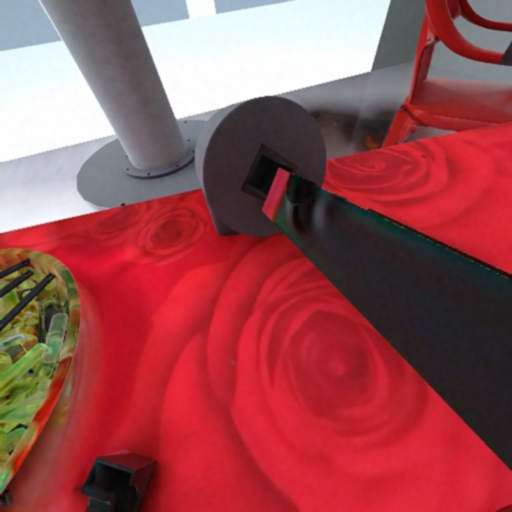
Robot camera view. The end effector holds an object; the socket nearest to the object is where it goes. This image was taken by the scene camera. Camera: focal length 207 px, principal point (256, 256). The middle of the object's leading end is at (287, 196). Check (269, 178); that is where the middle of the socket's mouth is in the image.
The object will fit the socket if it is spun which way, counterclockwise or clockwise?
clockwise
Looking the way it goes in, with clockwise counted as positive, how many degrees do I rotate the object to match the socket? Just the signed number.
+7
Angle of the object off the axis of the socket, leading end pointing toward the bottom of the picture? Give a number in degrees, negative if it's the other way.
-1
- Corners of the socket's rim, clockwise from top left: (263, 150), (293, 168), (275, 202), (245, 187)
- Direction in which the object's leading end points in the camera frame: [-0.32, -0.53, 0.78]
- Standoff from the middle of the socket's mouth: 29.3 mm
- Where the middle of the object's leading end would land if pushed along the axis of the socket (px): (268, 183)
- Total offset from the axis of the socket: 3.5 mm
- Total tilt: 1°
